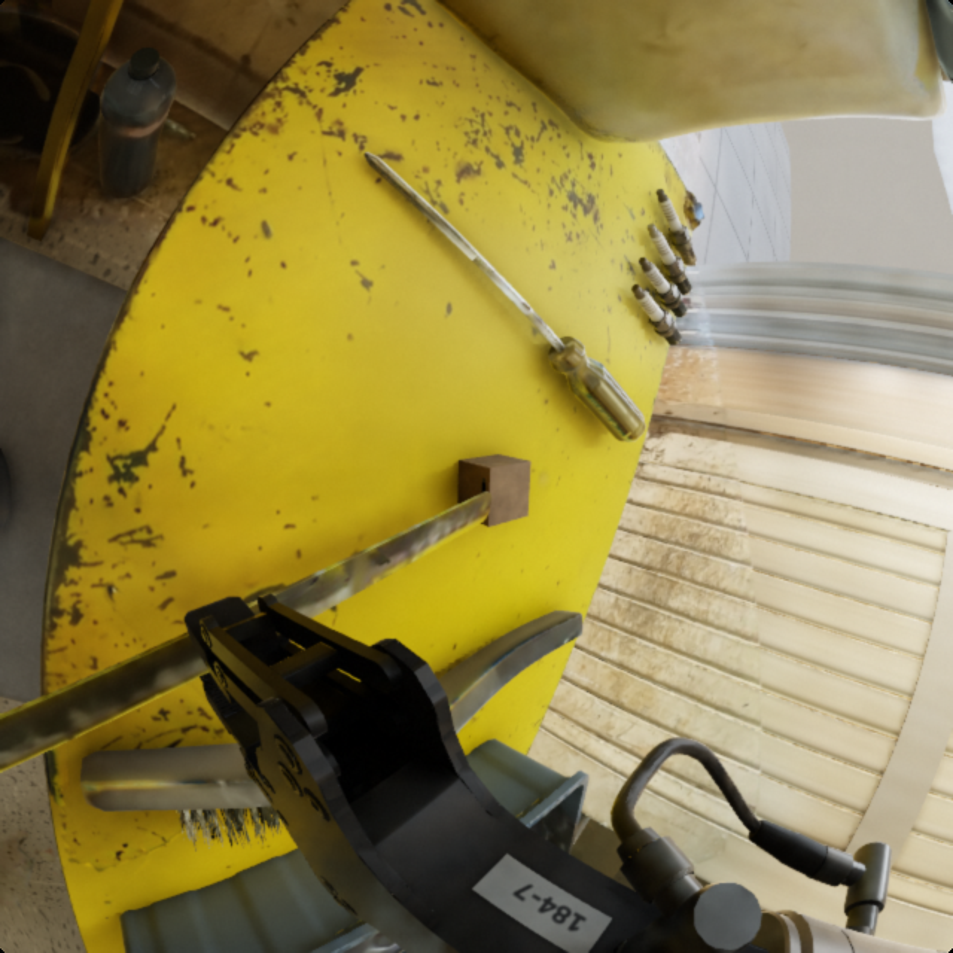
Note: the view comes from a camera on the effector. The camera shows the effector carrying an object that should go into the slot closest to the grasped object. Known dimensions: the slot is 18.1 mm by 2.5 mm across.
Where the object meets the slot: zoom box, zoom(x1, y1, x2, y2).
zoom(330, 390, 500, 560)
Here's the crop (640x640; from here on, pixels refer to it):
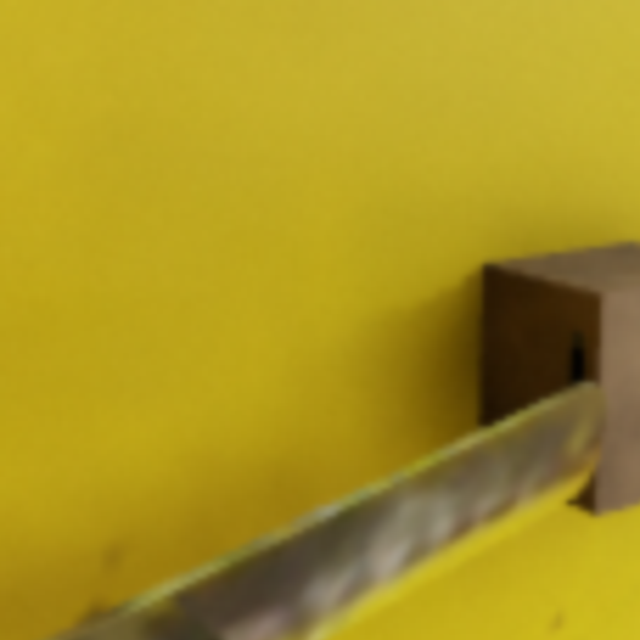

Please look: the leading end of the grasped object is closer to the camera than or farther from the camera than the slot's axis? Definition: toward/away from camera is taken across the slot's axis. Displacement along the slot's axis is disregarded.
closer

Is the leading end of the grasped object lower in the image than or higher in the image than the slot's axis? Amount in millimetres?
lower, 3.1 mm

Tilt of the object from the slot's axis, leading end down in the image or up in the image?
up

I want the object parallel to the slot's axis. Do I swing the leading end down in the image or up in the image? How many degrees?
down, 8°

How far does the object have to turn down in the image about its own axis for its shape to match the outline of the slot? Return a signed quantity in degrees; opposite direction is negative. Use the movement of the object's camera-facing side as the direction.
-11

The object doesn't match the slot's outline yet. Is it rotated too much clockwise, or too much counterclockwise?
It's rotated too much clockwise.

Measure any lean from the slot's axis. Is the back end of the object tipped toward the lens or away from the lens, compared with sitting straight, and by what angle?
Toward the lens, 13°

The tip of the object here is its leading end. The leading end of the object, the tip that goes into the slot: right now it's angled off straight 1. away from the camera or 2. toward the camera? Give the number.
1
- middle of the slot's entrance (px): (576, 410)
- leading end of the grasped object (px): (599, 428)
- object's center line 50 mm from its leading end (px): (366, 550)
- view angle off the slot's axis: 49°
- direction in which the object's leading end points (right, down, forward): [0.55, -0.23, 0.80]
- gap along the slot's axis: 2.2 mm
